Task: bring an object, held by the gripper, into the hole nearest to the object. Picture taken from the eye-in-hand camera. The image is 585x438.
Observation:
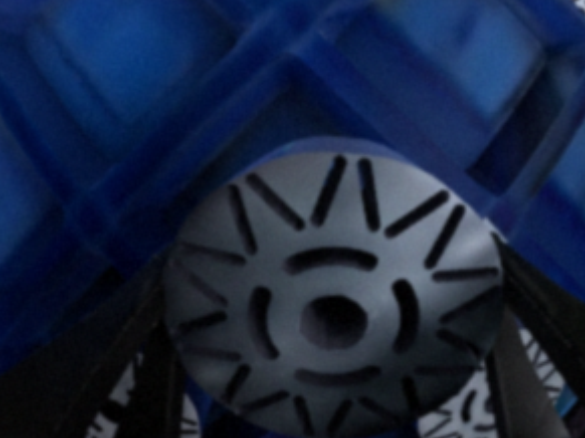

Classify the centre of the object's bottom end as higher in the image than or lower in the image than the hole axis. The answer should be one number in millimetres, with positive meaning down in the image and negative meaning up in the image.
+0.7

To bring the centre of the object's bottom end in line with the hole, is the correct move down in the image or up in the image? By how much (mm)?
Up, 0.7 mm

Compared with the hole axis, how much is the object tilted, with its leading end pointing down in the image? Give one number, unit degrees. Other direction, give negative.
-7

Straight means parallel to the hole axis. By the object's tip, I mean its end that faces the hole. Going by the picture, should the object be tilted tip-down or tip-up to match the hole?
tip-down

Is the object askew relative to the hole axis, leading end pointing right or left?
Right

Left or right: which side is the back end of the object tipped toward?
Left

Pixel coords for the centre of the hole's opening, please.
(296, 235)

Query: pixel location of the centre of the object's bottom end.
(332, 257)

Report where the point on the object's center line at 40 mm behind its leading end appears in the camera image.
(333, 322)

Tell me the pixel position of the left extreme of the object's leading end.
(210, 250)

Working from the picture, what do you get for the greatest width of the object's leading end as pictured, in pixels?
242 px

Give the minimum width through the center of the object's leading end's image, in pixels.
218 px

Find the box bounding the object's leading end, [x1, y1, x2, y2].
[211, 136, 452, 355]

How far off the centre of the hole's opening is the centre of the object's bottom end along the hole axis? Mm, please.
Hard to tell when looking along the axis: probably 19 to 36 mm. A side view would help.

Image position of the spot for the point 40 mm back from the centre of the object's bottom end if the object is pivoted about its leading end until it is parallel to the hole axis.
(355, 302)

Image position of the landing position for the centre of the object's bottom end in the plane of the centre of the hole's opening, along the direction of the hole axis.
(322, 237)

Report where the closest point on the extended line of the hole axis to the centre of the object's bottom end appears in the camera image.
(299, 255)
